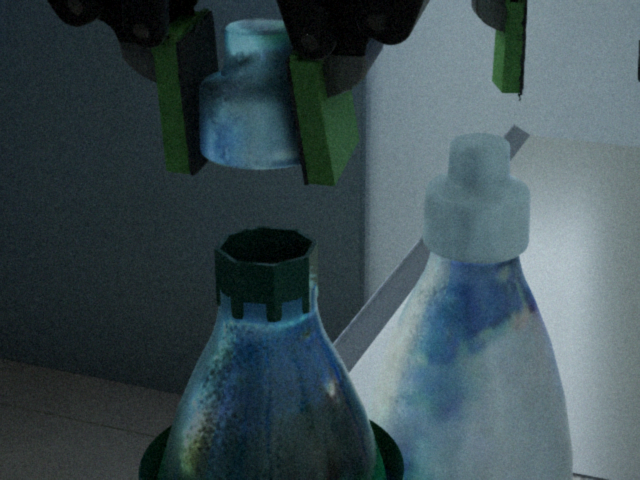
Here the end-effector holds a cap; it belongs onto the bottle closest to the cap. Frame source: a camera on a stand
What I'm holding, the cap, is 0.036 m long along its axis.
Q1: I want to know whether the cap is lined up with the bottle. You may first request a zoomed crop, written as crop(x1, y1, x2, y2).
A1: crop(120, 0, 450, 330)
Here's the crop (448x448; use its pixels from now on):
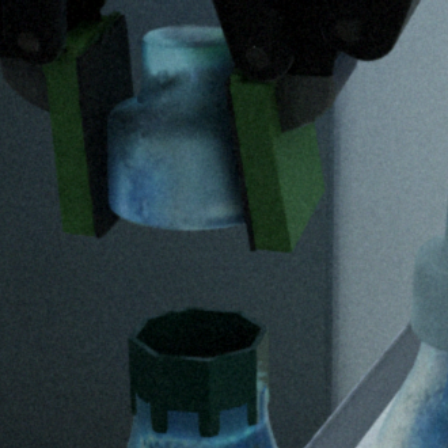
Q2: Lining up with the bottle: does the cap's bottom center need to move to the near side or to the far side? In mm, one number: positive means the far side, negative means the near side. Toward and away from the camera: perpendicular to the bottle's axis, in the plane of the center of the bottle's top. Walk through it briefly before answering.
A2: Bottom at (193, 205), bottle at (198, 332)
Gap along the axis ≈ 25.3 mm
Pushed straight on, it lands at (196, 319)
Its miss has a component of 13.8 px to the far side
Scale that way ≈ 1.85 px/mm
Offset = 13.8 / 1.85 = 7.5 mm
=> -7.5
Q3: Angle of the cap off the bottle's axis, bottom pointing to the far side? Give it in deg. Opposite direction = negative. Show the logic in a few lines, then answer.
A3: If it were straight, the cap would be seen about 71° from end-on
It's seen about 72° from end-on
Its rear end leans 72 - 71 = 1° to the far side, so its bottom points to the near side
=> -1
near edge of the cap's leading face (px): (193, 232)
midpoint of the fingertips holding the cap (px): (200, 212)
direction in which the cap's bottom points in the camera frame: [0.00, 0.93, 0.37]
